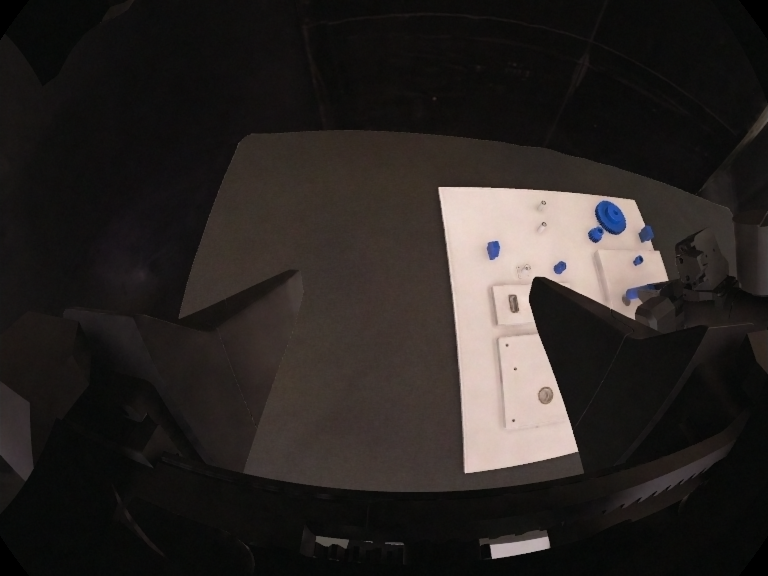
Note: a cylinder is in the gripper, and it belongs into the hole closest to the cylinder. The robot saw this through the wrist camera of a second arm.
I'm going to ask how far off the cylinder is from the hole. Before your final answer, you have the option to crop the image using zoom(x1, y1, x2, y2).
zoom(580, 240, 680, 340)
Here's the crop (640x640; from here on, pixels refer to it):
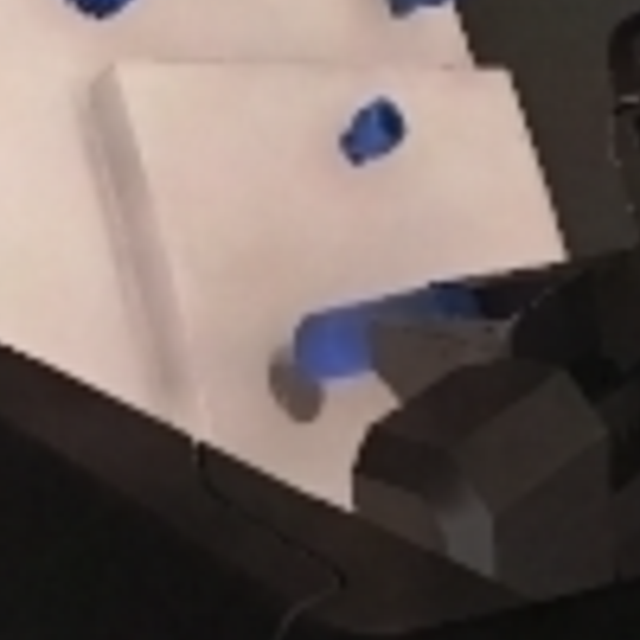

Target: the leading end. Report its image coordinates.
(316, 347)

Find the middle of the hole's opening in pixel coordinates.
(297, 385)

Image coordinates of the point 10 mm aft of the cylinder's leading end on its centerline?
(344, 342)

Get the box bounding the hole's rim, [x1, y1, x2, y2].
[270, 349, 323, 421]

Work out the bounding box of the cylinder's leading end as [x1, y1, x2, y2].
[291, 312, 340, 383]

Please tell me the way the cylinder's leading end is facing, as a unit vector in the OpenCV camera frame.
[0.05, 0.13, 0.99]

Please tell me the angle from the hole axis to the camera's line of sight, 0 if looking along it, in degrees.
46

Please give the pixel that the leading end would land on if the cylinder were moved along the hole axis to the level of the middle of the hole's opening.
(286, 364)

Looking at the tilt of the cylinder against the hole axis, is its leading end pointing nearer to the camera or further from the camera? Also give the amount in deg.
Can't tell exactly from this view: probably between 1° further and 33° further. I'd look again from closer, or from another side.

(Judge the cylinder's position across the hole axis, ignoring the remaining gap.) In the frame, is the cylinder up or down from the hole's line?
It's up from the line in the frame.

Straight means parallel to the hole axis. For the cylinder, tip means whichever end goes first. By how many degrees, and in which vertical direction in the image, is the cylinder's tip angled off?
12° up

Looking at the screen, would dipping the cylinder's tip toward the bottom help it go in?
Yes
